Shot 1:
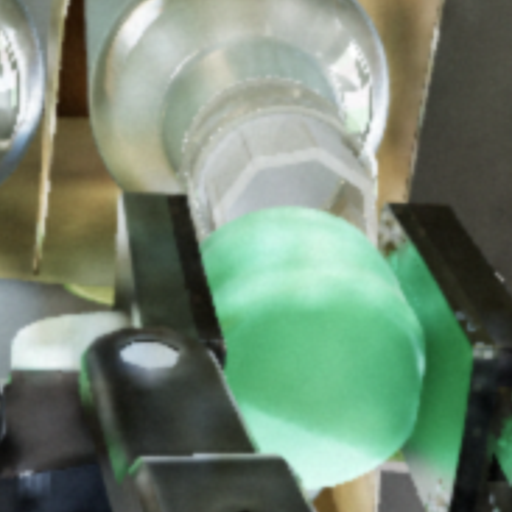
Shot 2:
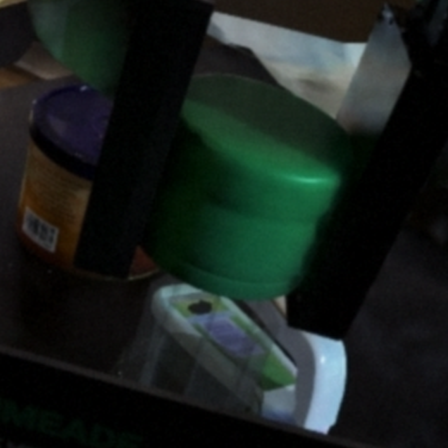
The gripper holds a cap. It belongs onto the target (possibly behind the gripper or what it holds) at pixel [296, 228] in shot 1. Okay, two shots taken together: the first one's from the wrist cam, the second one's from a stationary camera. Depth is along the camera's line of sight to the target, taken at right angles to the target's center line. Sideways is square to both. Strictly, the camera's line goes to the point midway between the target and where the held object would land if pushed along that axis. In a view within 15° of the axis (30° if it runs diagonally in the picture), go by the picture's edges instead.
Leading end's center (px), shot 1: (279, 308)
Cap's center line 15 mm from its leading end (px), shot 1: (304, 373)
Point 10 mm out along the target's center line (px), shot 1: (309, 256)
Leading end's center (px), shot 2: (217, 242)
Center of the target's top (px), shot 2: (215, 304)
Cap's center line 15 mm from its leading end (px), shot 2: (256, 145)
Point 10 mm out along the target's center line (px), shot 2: (234, 246)
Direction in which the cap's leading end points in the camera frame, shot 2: [-0.27, 0.72, 0.64]
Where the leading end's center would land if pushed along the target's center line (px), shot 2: (193, 318)
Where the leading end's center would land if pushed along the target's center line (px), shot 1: (266, 269)
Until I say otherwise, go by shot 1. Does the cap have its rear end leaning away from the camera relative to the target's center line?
Yes
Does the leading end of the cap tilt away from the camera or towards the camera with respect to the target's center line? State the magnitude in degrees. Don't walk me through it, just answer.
Towards, 6 deg
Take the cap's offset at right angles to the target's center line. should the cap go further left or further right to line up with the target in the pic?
further right
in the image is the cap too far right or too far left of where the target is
too far left
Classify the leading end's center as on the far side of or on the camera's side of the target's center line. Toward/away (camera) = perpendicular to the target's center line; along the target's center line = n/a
Far side
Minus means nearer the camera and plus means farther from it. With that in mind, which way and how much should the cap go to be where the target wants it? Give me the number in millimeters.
-4 mm
